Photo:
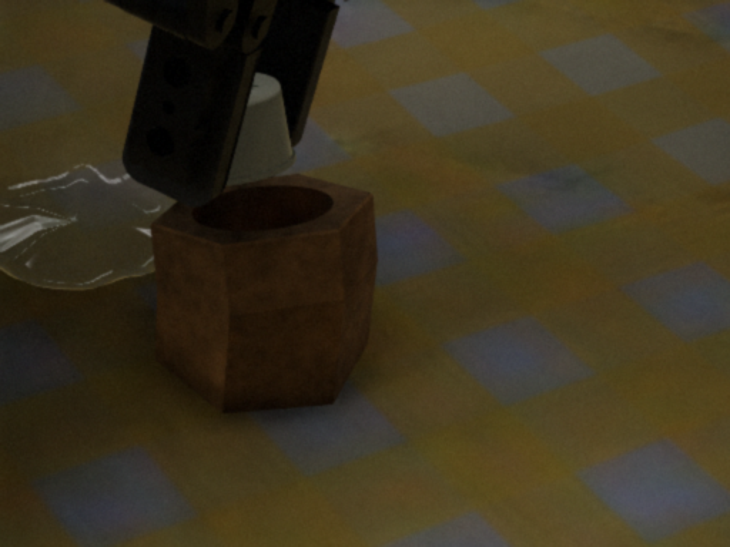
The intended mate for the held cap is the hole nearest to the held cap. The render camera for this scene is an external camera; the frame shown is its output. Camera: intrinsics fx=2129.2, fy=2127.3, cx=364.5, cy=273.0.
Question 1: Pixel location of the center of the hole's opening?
(262, 207)

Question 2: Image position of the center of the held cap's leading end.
(225, 165)

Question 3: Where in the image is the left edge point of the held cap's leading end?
(153, 173)

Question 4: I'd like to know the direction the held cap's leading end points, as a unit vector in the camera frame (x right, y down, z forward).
[0.09, 0.94, 0.33]

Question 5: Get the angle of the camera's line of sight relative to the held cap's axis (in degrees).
73.7°

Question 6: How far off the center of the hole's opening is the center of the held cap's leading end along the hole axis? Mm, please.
15.4 mm

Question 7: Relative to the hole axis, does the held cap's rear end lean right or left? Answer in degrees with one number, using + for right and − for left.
-1.0

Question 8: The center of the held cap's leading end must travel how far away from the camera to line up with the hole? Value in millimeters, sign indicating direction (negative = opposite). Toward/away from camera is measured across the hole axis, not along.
15.5

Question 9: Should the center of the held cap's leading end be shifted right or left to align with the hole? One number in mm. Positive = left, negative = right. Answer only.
-7.4

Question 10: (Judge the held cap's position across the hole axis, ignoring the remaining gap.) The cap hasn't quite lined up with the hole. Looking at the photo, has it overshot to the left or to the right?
It has overshot to the left.

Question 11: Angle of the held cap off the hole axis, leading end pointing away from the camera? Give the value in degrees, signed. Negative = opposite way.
-0.5
